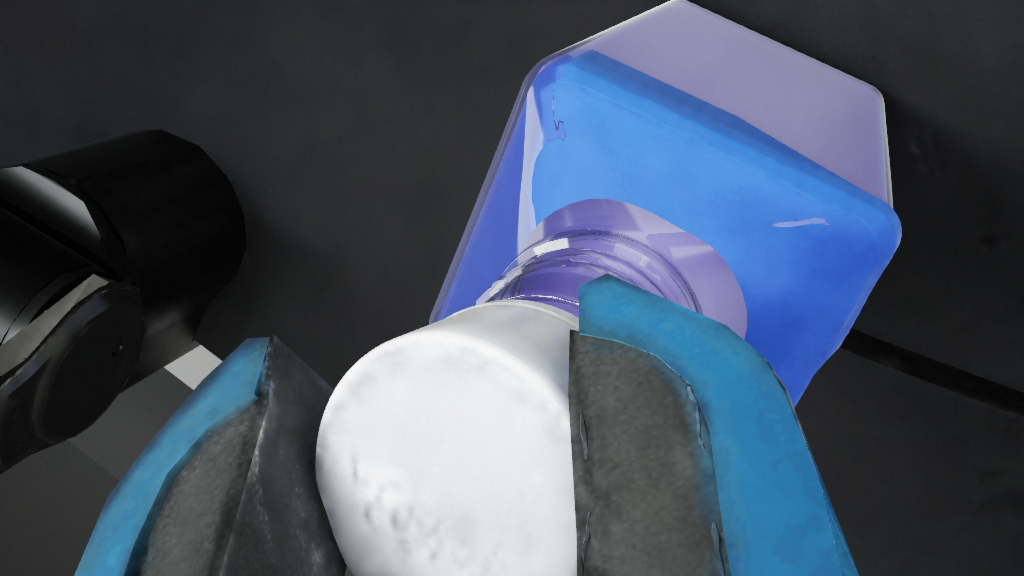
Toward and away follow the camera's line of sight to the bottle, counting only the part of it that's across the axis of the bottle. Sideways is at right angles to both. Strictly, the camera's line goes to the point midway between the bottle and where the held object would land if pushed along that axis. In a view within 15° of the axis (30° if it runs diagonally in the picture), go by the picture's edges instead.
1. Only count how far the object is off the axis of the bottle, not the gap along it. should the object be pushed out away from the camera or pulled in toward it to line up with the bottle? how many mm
pulled in toward the camera, 2.8 mm

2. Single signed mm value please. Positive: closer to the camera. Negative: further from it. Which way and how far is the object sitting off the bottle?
-2.8

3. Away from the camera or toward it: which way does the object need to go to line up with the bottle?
toward

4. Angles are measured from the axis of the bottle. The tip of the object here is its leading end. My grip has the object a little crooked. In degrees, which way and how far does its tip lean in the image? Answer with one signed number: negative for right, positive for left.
-11°

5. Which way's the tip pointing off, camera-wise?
Away from the camera.

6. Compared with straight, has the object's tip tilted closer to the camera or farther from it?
Farther from the camera.
